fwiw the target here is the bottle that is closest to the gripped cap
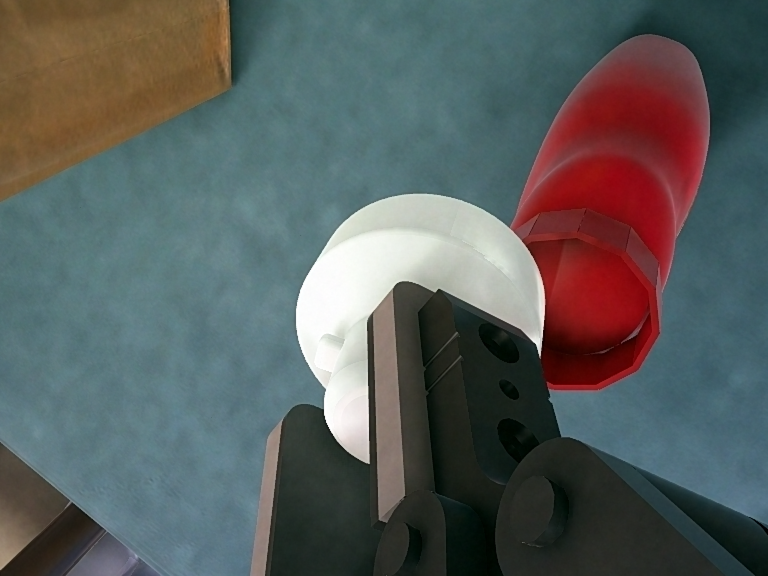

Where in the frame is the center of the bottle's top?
(564, 315)
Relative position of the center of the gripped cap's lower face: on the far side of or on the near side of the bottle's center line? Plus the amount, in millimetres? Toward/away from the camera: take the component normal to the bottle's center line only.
Near side, 1.3 mm
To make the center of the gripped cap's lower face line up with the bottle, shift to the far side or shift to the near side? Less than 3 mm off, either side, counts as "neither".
neither
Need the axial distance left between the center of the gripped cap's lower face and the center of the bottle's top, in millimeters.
18.2 mm
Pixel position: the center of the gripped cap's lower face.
(428, 297)
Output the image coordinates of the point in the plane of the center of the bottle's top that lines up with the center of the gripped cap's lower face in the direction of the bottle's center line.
(454, 258)
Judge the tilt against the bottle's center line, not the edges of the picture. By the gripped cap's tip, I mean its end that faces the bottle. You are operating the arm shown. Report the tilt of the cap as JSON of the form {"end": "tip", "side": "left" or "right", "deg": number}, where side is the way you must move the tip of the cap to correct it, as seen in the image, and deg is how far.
{"end": "tip", "side": "right", "deg": 8}
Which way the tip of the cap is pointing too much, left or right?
It points too much to the left.
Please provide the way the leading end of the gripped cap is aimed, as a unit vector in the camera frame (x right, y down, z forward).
[0.23, -0.51, 0.83]
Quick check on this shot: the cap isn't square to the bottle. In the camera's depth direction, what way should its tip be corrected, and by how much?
Away from the camera, 2°
